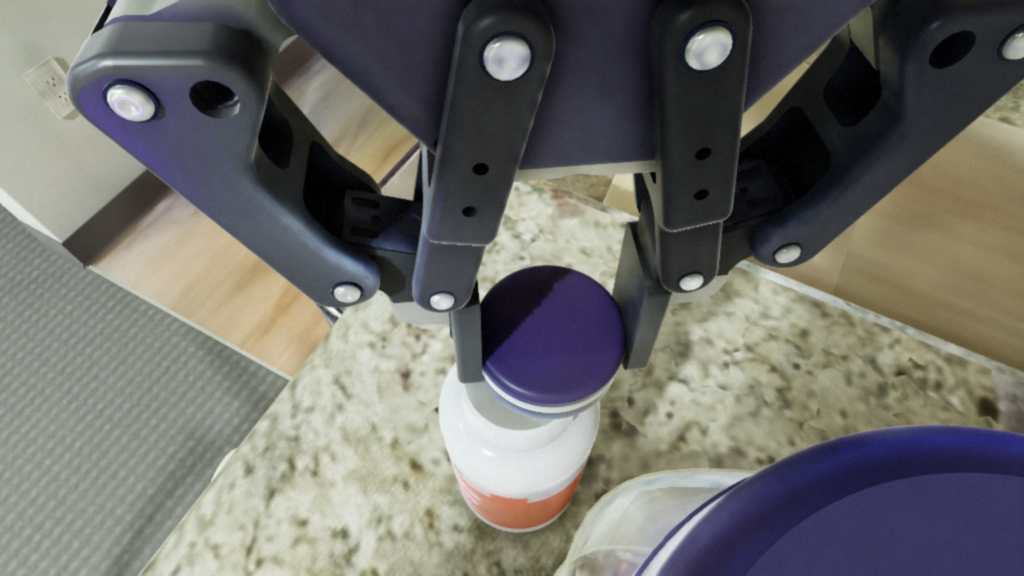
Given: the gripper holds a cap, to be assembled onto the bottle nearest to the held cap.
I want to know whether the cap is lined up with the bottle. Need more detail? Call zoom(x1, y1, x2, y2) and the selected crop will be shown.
zoom(370, 270, 660, 560)
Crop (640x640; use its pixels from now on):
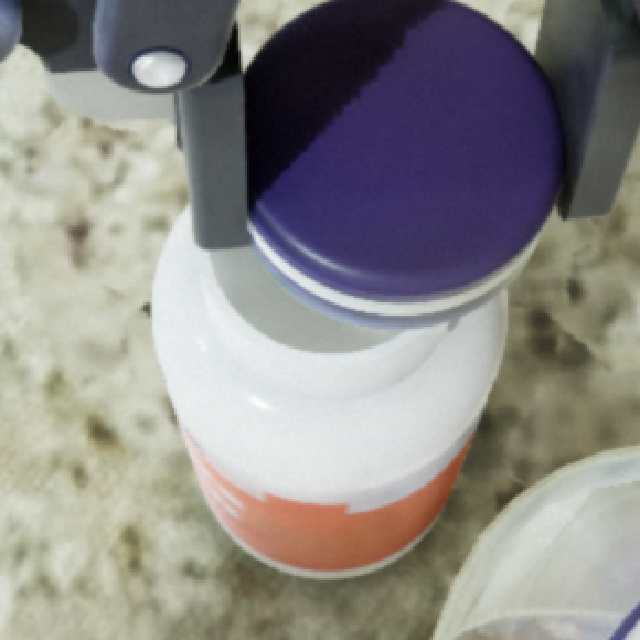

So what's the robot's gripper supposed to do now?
Move the cap 7 mm left and 7 mm toward the camera. Then push it straight on.
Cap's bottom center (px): (389, 178)
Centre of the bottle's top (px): (330, 234)
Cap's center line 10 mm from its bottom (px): (395, 144)
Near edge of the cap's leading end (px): (381, 331)
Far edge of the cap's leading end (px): (397, 43)
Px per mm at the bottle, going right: 7.9
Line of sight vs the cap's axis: 25 deg
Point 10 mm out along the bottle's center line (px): (331, 201)
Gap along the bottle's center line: 3 mm
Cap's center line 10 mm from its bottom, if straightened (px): (393, 143)
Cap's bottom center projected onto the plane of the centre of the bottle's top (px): (388, 189)
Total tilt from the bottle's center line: 2 deg
